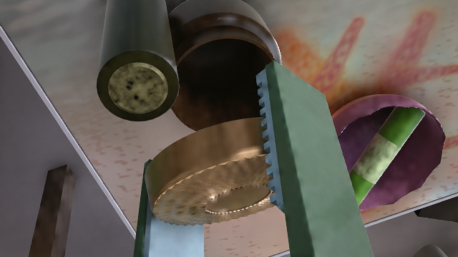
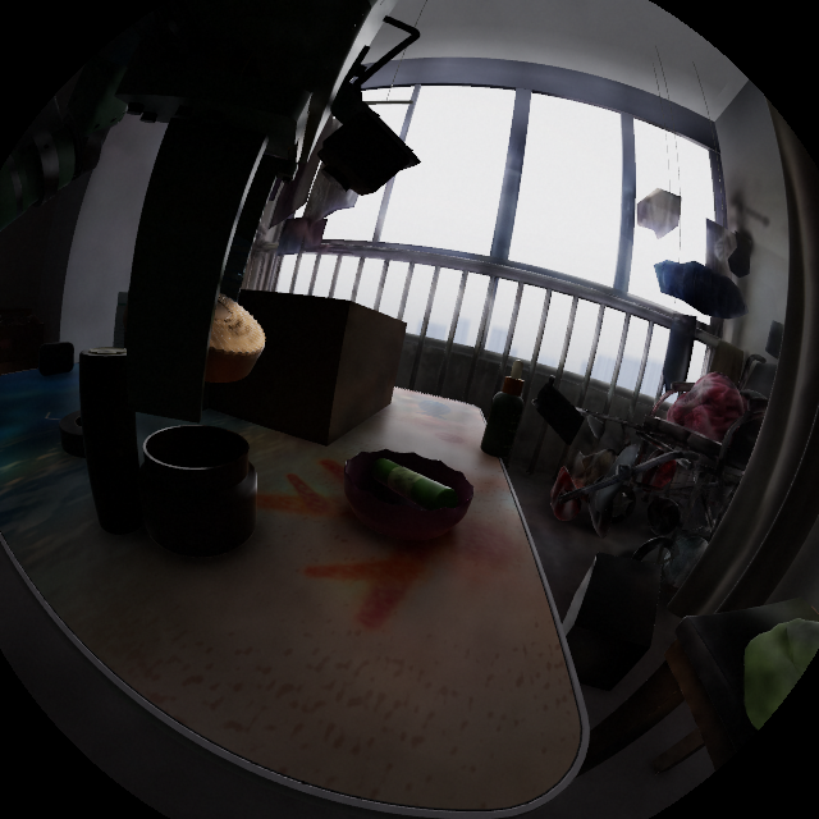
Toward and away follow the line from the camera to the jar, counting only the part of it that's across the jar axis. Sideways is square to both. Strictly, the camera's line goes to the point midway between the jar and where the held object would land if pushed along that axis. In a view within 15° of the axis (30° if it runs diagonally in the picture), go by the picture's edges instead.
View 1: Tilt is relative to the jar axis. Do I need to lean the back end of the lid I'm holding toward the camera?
Yes.
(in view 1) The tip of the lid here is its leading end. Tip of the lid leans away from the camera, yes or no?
No
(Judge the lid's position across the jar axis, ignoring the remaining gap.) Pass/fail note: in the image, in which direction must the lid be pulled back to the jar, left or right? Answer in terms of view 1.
Right
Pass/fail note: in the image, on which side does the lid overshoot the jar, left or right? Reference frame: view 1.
Left
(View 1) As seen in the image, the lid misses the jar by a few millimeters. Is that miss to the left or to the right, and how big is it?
To the left, 6.5 mm
